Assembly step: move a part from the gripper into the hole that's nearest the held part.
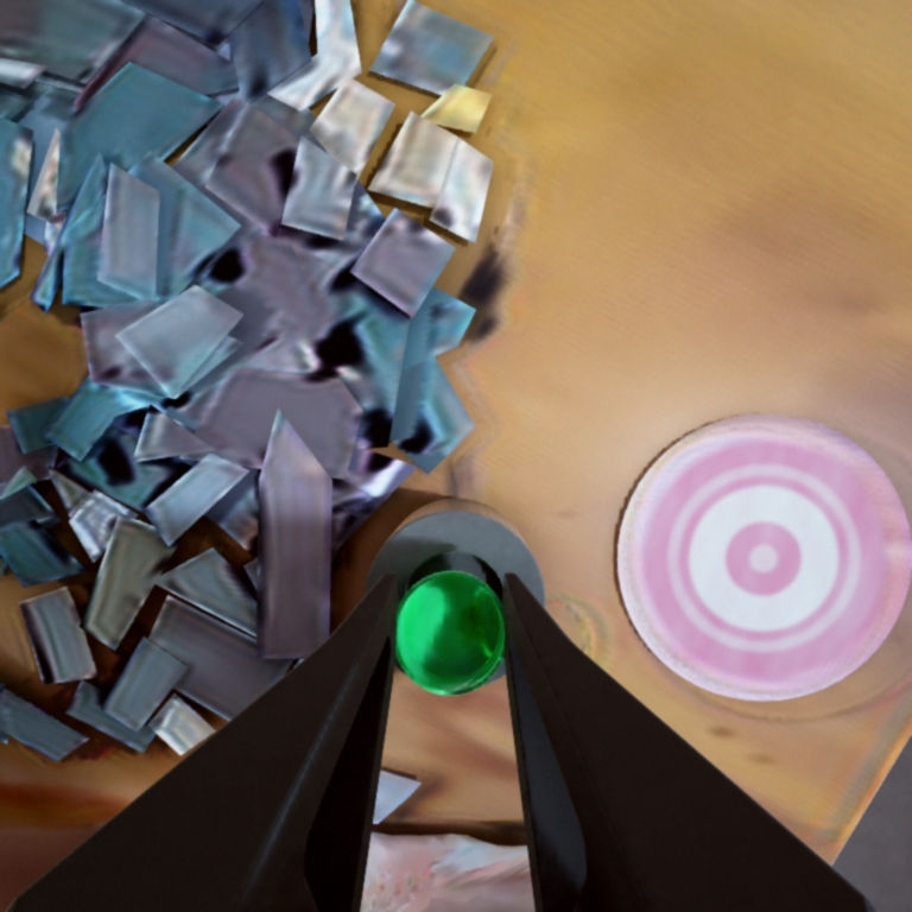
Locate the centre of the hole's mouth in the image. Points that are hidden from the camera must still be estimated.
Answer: (454, 601)

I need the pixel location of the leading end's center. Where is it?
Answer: (451, 624)

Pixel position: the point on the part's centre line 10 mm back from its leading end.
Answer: (450, 631)

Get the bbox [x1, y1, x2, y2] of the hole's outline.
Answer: [404, 551, 504, 651]

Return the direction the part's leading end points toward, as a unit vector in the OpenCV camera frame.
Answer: [0.02, 0.23, 0.97]

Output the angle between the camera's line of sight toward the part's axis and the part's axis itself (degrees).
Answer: 9°

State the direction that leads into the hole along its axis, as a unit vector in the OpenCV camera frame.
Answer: [0.03, -0.03, 1.00]

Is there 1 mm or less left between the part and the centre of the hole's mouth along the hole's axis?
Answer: no

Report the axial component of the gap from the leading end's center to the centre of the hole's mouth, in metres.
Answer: 0.011 m

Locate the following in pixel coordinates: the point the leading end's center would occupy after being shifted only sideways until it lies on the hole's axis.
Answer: (453, 616)

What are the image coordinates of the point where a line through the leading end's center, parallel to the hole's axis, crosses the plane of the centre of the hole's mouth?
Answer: (452, 609)

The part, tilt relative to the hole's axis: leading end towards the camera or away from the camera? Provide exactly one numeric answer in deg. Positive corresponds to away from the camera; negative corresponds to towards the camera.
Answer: +15

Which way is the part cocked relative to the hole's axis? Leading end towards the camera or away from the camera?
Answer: away

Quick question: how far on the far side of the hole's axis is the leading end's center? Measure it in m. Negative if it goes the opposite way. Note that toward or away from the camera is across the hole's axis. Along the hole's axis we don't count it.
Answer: +0.002

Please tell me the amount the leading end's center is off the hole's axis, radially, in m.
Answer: 0.002 m
